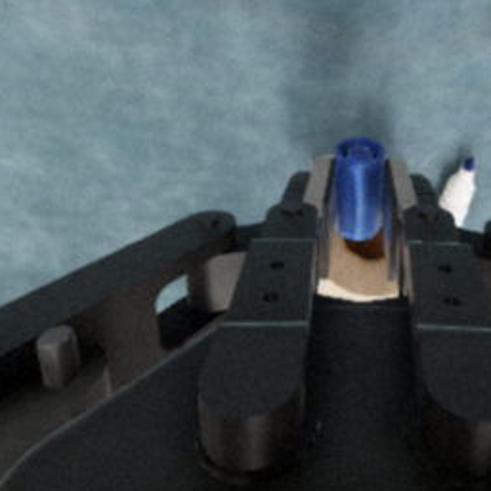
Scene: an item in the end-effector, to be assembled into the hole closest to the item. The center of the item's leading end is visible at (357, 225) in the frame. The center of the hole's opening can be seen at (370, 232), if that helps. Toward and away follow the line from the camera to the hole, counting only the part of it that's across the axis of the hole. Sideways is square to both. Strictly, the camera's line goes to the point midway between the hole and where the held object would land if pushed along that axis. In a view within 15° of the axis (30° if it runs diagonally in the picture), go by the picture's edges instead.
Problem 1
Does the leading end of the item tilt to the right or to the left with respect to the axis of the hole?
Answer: Right
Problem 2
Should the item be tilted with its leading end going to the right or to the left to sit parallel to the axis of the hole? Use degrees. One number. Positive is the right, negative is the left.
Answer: -15
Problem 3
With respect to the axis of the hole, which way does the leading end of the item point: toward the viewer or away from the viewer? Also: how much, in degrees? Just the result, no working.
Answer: 22° toward
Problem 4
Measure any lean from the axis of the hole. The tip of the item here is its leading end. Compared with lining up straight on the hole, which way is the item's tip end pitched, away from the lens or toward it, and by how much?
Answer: Toward the lens, 22°
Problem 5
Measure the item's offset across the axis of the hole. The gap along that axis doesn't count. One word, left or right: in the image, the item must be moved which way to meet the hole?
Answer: right
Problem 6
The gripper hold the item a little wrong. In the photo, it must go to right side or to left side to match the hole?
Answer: Right side
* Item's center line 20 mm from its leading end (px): (359, 178)
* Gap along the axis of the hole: 4.7 mm
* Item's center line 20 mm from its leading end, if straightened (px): (367, 200)
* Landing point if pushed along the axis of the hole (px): (355, 231)
